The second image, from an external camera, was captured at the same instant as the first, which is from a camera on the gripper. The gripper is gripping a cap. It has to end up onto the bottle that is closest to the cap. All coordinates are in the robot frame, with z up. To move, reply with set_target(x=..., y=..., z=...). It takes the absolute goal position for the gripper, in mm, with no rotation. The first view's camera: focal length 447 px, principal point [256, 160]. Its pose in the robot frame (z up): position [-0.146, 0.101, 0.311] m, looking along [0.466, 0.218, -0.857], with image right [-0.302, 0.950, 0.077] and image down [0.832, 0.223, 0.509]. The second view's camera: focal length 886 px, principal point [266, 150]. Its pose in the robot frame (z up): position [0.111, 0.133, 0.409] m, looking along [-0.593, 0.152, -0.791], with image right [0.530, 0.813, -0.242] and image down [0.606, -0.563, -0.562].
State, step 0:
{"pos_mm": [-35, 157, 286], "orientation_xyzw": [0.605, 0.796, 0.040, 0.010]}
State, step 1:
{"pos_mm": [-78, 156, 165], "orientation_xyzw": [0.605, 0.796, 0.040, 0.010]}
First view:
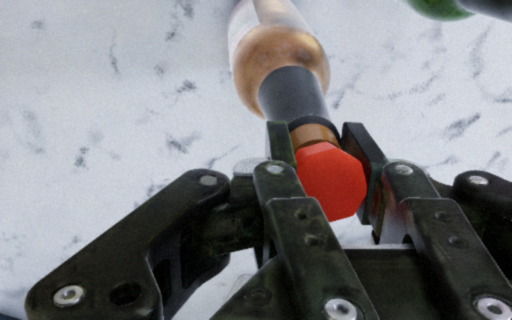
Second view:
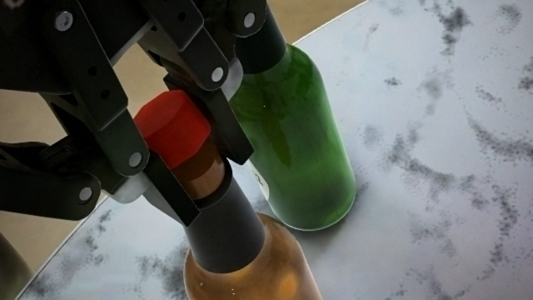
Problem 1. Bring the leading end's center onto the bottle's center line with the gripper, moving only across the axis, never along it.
set_target(x=-78, y=156, z=165)
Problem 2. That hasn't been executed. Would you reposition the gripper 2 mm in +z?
set_target(x=-78, y=156, z=167)
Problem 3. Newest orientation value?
[0.605, 0.796, 0.040, 0.010]
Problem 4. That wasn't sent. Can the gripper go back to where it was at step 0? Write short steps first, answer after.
Now at [-78, 156, 165]
Move by [43, 1, 121]
x: -78 + 43 = -35
y: 156 + 1 = 157
z: 165 + 121 = 286
Answer: set_target(x=-35, y=157, z=286)
